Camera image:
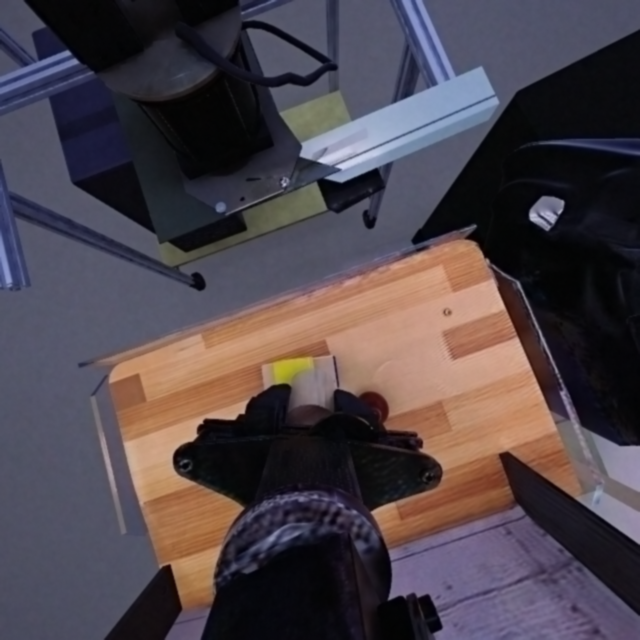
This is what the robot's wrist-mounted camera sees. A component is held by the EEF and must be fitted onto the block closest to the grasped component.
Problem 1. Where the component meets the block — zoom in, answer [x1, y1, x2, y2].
[260, 340, 400, 480]
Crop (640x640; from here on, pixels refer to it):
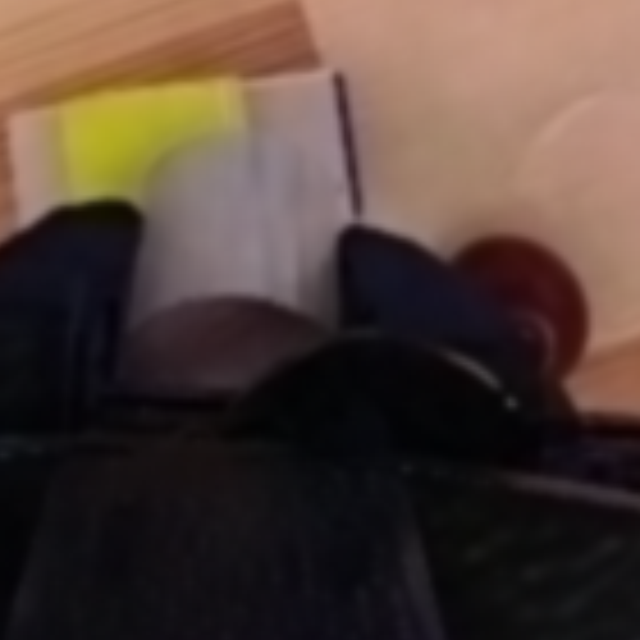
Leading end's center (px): (239, 208)
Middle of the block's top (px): (151, 183)
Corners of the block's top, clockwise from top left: (53, 103), (227, 79), (251, 266), (75, 289)
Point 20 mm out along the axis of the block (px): (129, 200)
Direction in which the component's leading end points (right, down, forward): [0.01, -0.50, 0.87]
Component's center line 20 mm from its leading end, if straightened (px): (224, 230)
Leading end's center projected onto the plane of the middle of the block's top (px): (252, 188)

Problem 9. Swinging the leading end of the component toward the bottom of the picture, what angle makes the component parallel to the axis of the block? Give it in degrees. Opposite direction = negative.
+35

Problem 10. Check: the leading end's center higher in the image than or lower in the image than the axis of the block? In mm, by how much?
0.6 mm lower
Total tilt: 35 deg
